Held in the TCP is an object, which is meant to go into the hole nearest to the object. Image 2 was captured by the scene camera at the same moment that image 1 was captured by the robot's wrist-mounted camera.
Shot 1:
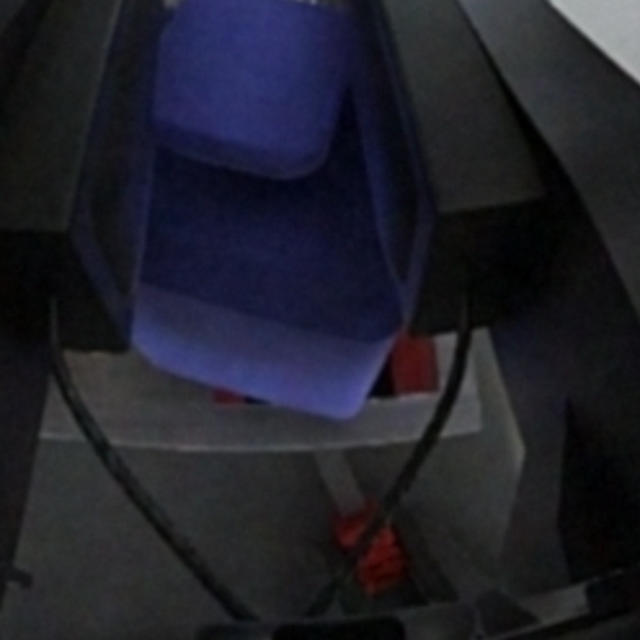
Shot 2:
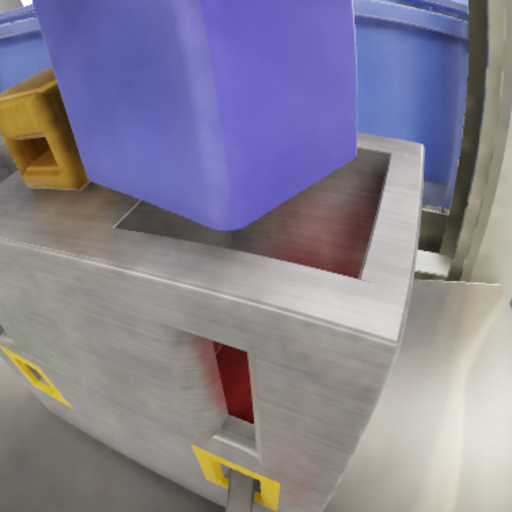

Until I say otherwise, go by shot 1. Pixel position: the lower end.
(276, 305)
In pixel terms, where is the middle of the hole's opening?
(321, 304)
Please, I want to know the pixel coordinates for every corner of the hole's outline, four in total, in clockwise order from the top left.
(214, 214), (416, 204), (439, 391), (213, 404)
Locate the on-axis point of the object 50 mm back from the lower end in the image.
(264, 208)
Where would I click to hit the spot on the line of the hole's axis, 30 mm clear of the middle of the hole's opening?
(324, 269)
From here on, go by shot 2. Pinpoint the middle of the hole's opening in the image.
(266, 181)
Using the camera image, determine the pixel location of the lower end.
(219, 160)
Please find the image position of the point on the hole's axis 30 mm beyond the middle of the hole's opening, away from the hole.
(244, 37)
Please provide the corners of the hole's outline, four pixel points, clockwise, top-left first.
(113, 226), (212, 133), (390, 152), (359, 278)
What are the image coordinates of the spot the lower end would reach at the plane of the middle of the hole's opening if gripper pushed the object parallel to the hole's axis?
(222, 178)
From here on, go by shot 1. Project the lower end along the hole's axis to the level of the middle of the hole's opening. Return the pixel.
(277, 309)
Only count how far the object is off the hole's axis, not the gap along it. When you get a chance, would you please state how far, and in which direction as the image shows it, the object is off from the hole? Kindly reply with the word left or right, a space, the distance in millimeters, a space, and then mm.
left 9.6 mm
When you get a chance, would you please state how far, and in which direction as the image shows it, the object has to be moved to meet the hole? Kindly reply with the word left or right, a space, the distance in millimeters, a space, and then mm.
right 9.6 mm
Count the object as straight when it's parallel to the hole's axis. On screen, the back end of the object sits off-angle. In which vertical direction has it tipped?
Up
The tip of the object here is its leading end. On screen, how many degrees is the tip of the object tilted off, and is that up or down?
5°, down
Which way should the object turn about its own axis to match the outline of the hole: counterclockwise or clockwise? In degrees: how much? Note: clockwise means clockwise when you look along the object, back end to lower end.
Counterclockwise, 17°
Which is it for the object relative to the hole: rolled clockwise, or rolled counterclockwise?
Clockwise
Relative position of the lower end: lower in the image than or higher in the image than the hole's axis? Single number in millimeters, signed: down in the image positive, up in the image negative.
1.3
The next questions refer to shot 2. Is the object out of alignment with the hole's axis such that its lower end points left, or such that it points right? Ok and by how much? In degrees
Left, 3°
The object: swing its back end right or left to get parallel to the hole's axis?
Left
